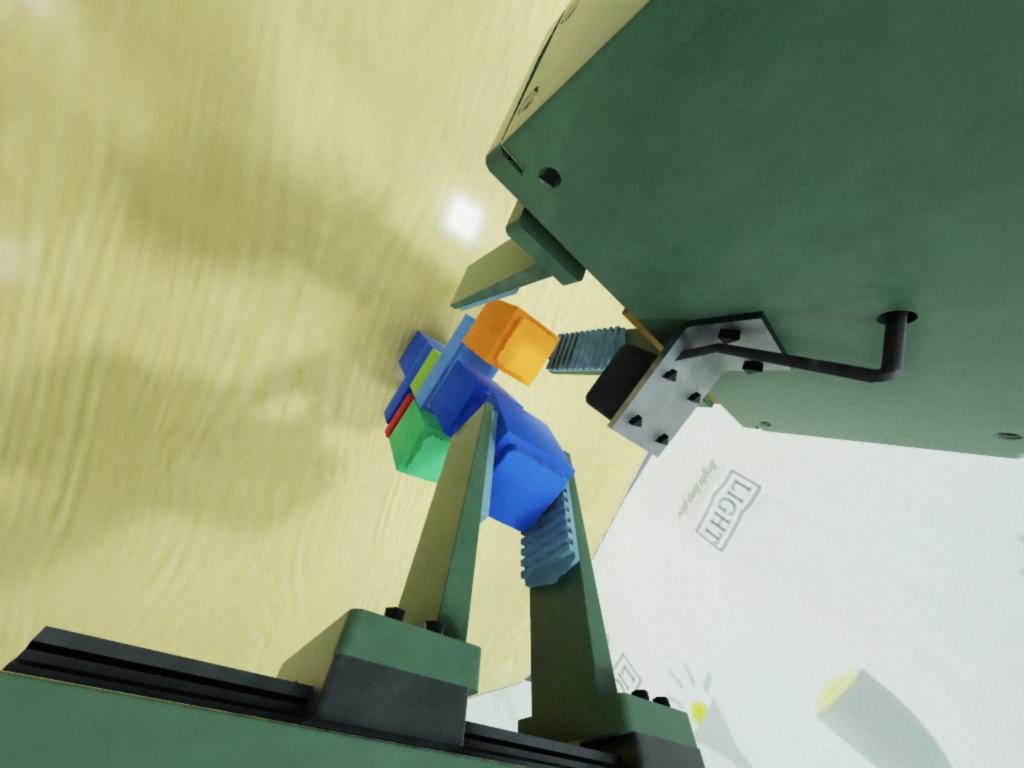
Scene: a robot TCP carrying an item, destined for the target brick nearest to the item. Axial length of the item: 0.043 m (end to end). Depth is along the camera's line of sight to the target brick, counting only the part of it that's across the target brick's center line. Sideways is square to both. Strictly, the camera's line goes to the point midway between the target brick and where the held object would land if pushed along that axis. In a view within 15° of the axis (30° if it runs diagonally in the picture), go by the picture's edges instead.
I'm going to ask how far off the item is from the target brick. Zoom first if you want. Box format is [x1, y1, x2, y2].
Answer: [410, 300, 630, 520]
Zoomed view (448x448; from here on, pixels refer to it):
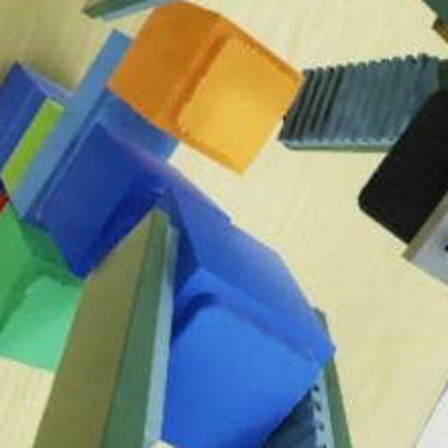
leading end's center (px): [185, 273]
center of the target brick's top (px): [161, 253]
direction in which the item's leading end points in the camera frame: [-0.18, -0.34, 0.92]
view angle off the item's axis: 30°

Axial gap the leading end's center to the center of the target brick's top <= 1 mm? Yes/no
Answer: no
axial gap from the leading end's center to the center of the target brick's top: 17 mm
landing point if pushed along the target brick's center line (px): [157, 240]

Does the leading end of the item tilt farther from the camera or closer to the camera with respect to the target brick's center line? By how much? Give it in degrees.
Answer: 10° farther

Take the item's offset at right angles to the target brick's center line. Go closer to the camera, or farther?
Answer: Farther.

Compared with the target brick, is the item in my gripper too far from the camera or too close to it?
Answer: It's too close to the camera.

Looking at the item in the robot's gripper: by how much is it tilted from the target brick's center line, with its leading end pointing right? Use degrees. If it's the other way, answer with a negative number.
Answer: 11

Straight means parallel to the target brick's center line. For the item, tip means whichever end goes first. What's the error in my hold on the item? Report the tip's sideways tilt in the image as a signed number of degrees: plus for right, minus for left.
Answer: 11°

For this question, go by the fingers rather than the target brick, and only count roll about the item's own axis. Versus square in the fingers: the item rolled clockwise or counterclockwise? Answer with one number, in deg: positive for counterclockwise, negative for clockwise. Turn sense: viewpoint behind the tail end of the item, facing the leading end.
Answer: 0
